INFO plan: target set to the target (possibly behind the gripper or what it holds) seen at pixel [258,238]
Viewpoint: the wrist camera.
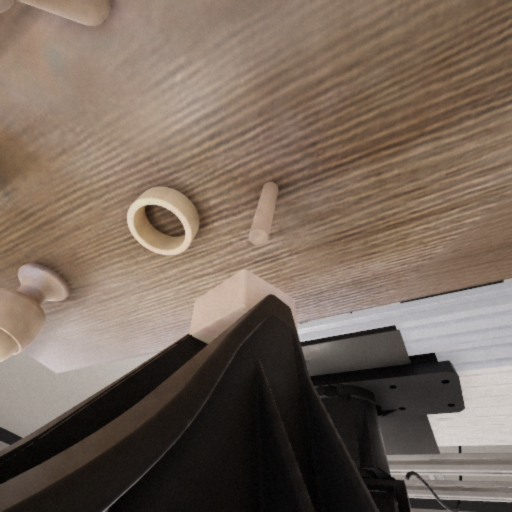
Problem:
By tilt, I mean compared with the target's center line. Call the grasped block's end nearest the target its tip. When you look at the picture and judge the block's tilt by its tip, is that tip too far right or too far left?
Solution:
The tip is too far left.

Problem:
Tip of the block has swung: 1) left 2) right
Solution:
1

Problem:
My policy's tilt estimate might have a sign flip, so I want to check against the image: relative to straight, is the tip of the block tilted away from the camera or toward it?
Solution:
The tip is tilted toward the camera.

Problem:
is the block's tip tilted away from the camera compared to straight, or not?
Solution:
no

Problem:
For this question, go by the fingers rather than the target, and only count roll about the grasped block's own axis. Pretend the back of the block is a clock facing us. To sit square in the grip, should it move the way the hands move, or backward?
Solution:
It should move the way the hands move, 7°.

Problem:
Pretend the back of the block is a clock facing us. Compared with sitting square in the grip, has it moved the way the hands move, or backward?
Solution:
It has moved backward, 7°.

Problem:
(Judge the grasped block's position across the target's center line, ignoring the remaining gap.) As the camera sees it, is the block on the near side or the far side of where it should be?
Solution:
the far side
